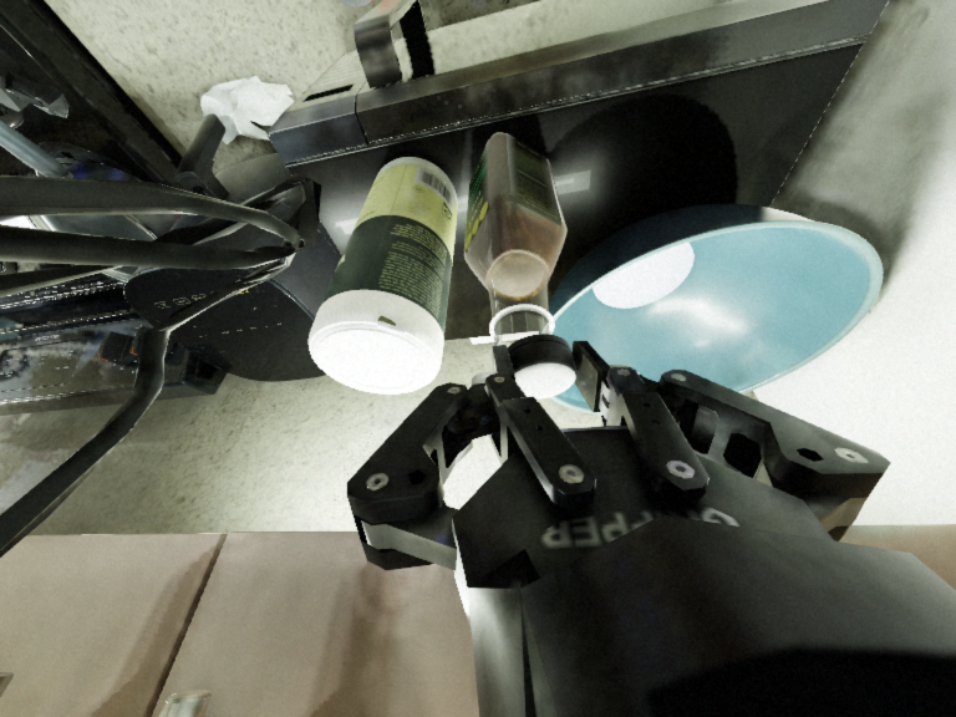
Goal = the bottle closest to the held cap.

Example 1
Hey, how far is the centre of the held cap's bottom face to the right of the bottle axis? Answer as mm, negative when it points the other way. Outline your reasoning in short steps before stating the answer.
Leading end at (535, 355), bottle at (523, 350)
Gap along the axis ≈ 4.9 mm
Pushed straight on, it lands at (535, 348)
Its miss has a component of 12.0 px right
Scale that way ≈ 1.77 px/mm
Offset = 12.0 / 1.77 = 6.8 mm
=> 6.8
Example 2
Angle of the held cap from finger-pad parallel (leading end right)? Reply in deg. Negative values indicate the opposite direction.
0
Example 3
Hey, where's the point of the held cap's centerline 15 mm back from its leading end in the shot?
(540, 378)
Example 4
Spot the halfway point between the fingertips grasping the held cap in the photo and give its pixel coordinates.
(537, 359)
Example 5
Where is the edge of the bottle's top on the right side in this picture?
(552, 347)
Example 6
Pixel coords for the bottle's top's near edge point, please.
(520, 332)
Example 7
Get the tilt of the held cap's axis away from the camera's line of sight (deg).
53°
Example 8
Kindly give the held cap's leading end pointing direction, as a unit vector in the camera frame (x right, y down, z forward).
[-0.05, -0.79, 0.61]
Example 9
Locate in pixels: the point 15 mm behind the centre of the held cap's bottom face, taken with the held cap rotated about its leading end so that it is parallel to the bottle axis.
(538, 378)
